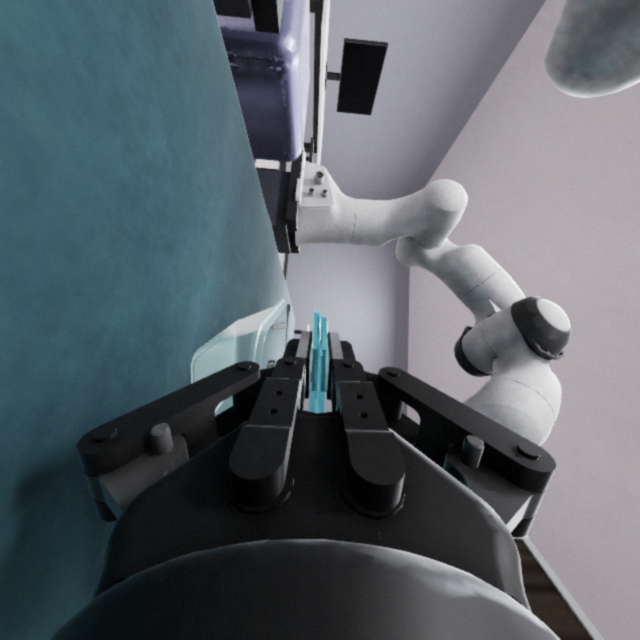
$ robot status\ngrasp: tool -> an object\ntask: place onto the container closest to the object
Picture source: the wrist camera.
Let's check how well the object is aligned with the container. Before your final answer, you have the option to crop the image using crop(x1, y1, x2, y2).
crop(180, 270, 500, 590)
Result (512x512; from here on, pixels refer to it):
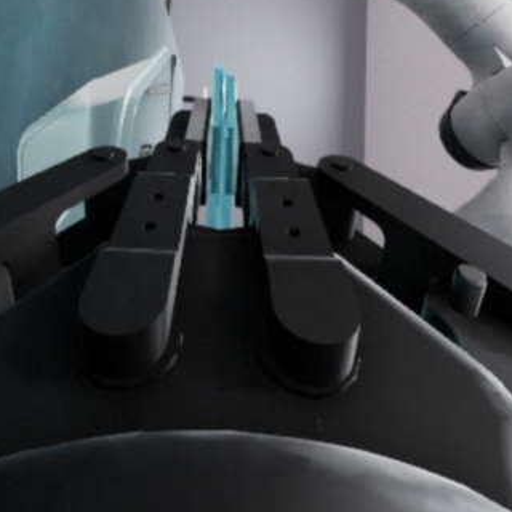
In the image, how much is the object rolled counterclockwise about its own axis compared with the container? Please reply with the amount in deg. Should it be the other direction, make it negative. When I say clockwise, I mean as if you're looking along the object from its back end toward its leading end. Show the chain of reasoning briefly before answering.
Across its leading end, its midline runs from (203, 285) to (212, 56)
Matched to the container, that would run from (204, 275) to (212, 58)
So it's rolled about 8° clockwise
So: -8
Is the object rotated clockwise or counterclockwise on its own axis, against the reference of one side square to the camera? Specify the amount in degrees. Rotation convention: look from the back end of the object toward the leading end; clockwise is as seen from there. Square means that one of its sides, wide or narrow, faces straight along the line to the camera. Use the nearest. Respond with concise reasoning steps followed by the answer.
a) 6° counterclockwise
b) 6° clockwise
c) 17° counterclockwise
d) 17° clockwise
Across its leading end, its midline runs from (203, 285) to (212, 56)
Square to the camera, that would run from (203, 300) to (212, 60)
So it's rolled about 17° counterclockwise
So: c
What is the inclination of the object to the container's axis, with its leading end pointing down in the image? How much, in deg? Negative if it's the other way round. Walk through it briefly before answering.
Leading end at (208, 173)
10 mm back along its center line: (227, 174)
If it were straight, that would be at (227, 174)
The difference has a component of 0.8 px up in the image
At about 2.0 px/mm, that's 0.8 / 2.0 = 0.4 mm
Its back end leans asin(0.4 / 10) = 2° that way, so its leading end points down in the image
So: +2
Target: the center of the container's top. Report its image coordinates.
(154, 170)
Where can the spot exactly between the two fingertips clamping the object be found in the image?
(223, 130)
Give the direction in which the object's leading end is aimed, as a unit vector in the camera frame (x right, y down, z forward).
[-1.00, -0.04, -0.03]
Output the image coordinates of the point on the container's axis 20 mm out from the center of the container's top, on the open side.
(192, 173)
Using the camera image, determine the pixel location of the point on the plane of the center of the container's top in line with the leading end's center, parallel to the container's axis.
(153, 169)
